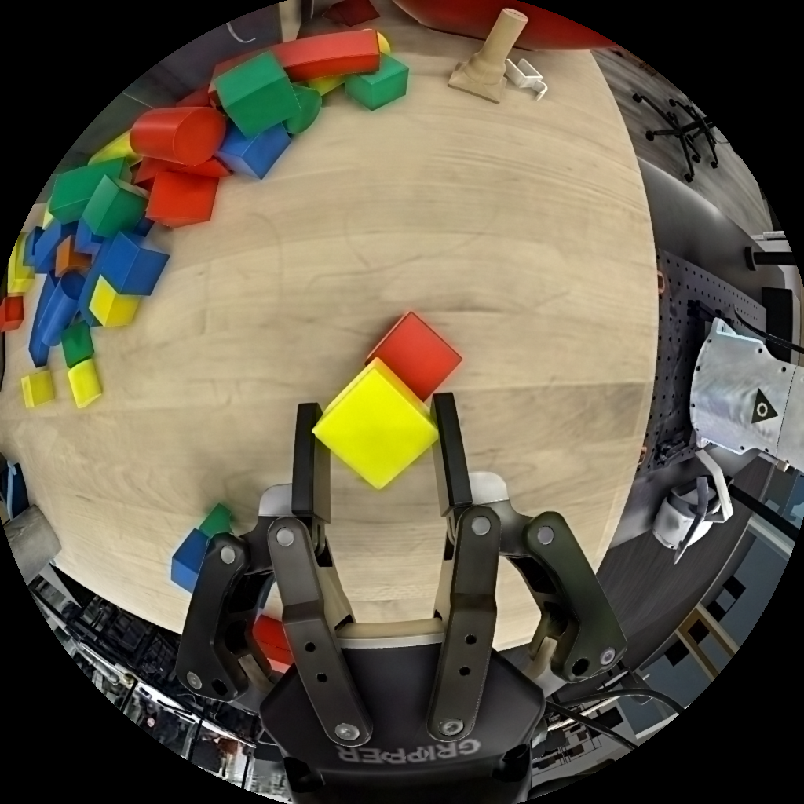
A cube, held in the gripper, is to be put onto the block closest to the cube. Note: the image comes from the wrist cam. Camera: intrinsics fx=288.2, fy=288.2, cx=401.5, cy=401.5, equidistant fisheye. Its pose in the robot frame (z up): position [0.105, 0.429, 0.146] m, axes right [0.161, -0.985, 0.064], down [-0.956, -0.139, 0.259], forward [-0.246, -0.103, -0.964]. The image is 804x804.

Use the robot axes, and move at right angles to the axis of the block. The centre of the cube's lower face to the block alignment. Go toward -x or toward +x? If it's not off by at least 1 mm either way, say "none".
+x
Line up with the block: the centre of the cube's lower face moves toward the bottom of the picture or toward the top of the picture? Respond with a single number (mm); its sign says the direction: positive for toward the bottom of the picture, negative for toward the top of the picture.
-18
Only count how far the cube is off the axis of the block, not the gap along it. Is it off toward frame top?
No
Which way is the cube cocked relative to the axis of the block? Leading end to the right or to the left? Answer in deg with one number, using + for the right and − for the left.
1
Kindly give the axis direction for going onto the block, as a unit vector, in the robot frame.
[0.00, 0.00, -1.00]
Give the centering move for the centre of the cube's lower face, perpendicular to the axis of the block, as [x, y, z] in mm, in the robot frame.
[20.0, -11.8, 0.0]
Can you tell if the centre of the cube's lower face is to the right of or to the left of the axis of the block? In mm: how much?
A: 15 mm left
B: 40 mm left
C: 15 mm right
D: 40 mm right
A
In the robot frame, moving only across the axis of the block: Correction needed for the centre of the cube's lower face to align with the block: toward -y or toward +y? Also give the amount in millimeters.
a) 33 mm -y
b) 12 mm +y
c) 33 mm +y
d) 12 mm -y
d
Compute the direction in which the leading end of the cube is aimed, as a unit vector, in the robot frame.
[0.00, -0.01, -1.00]
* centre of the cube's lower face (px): (378, 407)
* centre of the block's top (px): (414, 361)
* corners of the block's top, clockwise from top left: (411, 309), (464, 359), (417, 410), (362, 364)
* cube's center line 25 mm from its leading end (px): (376, 429)
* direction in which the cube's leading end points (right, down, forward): [-0.05, -0.26, 0.96]
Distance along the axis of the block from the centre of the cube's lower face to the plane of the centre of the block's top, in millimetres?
Unclear when looking along the axis: about 1 to 14 mm. A look from the side would settle it.
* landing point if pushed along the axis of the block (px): (378, 404)
